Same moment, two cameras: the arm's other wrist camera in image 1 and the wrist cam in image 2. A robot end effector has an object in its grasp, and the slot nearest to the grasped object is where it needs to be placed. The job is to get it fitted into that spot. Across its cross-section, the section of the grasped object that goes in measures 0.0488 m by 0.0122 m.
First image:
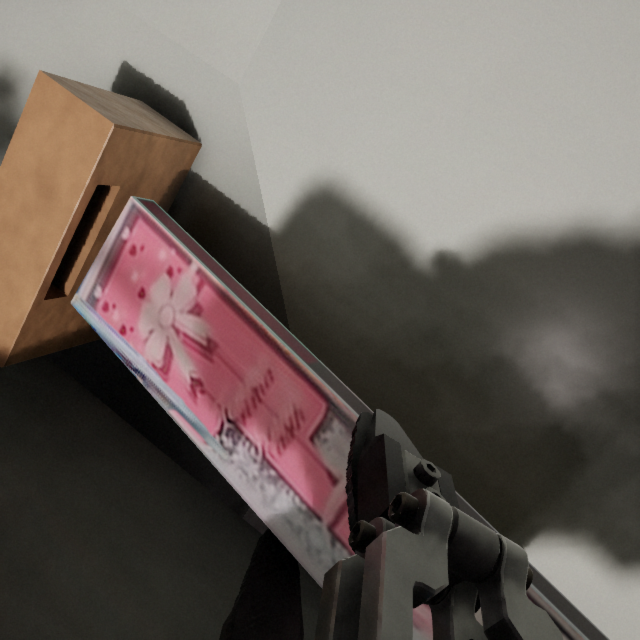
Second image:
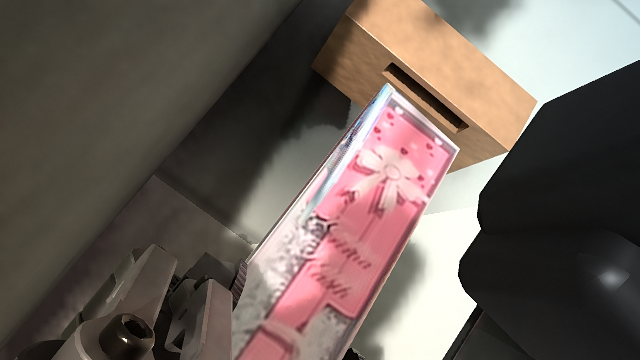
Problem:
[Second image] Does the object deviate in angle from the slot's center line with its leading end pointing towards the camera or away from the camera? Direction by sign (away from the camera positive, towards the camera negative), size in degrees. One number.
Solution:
11

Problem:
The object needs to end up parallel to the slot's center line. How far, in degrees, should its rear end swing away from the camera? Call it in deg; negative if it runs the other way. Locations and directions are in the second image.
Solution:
11

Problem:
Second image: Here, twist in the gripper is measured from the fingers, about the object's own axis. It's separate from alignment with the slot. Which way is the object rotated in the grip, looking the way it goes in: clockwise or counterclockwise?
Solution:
clockwise

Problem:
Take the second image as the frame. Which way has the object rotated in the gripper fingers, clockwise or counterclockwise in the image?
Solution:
Clockwise

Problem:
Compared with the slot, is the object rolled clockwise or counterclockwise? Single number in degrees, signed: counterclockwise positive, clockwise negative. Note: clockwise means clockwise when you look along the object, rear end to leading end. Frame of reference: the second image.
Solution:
-1

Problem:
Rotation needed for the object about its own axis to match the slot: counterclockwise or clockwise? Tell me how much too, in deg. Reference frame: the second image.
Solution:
counterclockwise, 1°

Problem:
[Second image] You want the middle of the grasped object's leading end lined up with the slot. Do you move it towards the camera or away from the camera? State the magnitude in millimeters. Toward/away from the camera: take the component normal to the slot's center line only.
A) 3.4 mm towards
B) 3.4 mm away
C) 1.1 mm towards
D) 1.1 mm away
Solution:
A
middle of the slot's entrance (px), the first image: (81, 243)
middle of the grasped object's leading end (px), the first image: (110, 251)
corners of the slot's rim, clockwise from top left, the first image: (96, 184), (121, 186), (68, 296), (42, 300)
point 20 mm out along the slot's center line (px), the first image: (121, 274)
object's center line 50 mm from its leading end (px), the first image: (196, 341)
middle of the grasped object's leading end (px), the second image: (417, 120)
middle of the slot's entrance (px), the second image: (424, 99)
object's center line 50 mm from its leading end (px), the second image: (370, 191)
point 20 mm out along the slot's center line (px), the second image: (405, 128)
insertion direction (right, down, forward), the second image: [0.54, -0.77, 0.33]
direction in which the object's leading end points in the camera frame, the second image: [0.53, -0.69, 0.49]
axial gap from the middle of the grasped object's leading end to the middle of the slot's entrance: 10.5 mm
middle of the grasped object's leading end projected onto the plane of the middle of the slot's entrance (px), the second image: (427, 105)
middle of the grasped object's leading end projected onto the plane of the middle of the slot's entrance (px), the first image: (90, 235)
